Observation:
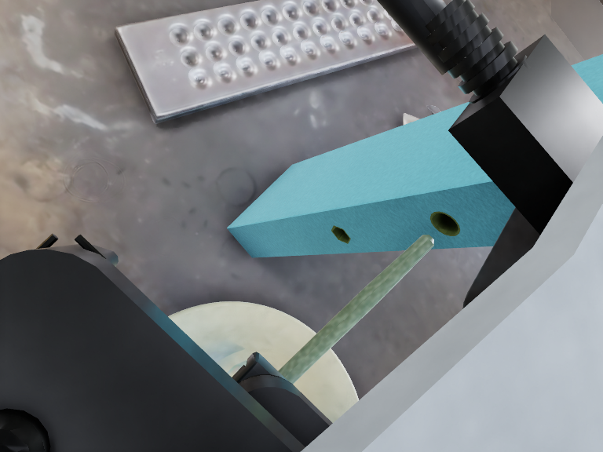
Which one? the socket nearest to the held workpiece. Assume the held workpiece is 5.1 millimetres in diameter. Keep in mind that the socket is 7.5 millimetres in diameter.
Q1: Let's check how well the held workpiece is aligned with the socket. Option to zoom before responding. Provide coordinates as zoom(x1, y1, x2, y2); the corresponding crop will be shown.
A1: zoom(350, 170, 480, 300)
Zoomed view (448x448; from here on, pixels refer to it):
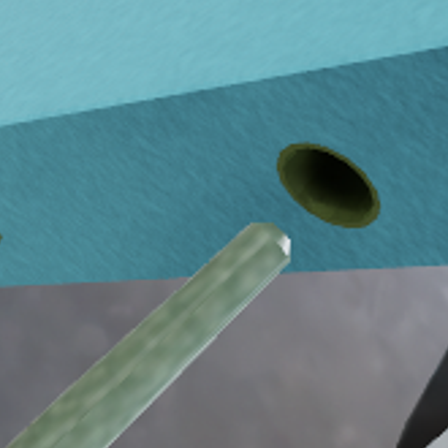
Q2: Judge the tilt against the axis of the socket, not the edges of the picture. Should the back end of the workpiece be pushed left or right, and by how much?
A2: Right, 8°
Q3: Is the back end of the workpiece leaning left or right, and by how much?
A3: Left, 8°
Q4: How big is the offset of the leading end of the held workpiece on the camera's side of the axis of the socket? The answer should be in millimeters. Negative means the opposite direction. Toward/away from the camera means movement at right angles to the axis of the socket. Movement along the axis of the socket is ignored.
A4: -0.6
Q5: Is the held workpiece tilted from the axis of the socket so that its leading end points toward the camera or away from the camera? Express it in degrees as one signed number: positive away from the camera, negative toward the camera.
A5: -25
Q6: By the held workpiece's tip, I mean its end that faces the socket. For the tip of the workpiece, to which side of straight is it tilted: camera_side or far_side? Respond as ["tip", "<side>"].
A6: ["tip", "camera_side"]
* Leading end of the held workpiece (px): (280, 232)
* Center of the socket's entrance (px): (327, 185)
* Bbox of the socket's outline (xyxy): [283, 147, 372, 223]
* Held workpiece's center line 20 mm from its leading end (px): (87, 417)
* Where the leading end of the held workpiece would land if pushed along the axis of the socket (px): (317, 184)
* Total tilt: 26°
